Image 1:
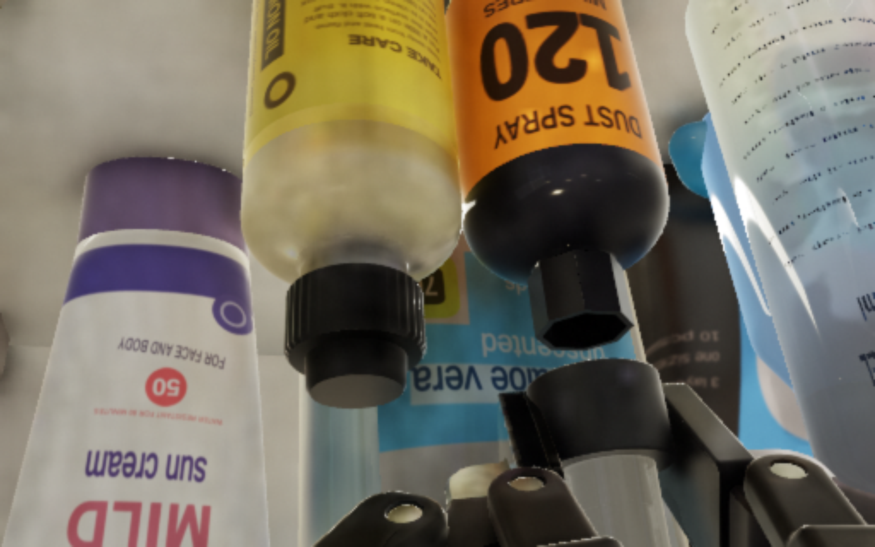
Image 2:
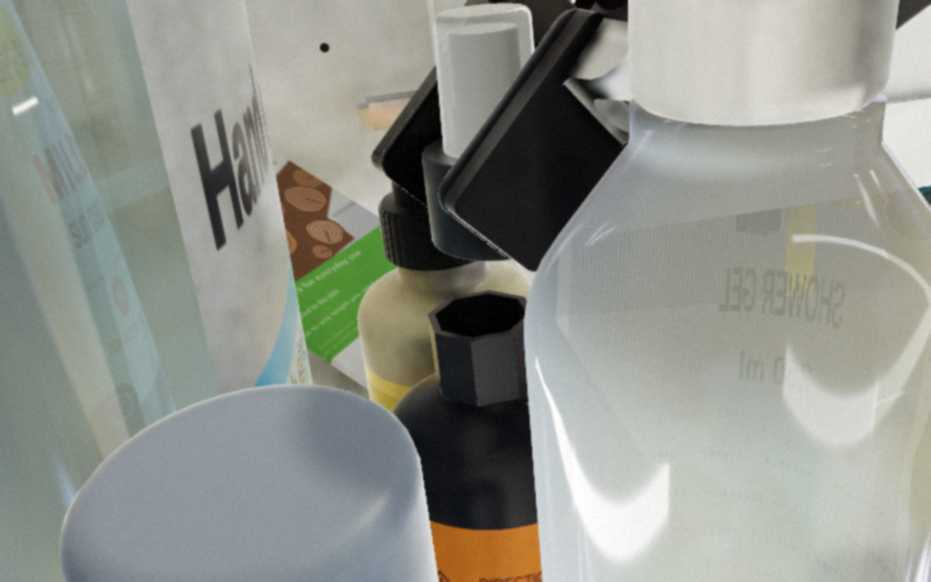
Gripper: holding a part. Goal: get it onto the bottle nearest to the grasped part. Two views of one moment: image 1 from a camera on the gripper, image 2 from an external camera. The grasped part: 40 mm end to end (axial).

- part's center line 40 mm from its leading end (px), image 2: (481, 11)
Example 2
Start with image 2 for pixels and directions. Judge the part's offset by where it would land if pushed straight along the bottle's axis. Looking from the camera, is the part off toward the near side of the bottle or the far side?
Far side
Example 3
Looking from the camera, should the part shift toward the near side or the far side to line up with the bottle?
Near side
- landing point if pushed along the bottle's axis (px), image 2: (505, 301)
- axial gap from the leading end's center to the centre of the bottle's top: 14.2 mm
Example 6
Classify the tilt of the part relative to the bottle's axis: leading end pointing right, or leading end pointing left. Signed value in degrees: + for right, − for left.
0
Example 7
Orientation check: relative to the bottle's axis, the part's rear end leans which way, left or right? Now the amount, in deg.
0 degrees
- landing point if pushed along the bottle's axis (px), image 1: (580, 318)
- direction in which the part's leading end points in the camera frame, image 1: [-0.08, -0.87, 0.49]
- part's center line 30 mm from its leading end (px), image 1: (619, 539)
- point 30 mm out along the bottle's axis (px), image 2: (465, 161)
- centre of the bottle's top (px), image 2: (480, 314)
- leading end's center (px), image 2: (500, 234)
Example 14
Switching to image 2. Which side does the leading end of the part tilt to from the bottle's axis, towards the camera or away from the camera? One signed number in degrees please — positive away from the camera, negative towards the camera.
1
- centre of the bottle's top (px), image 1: (584, 331)
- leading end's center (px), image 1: (591, 383)
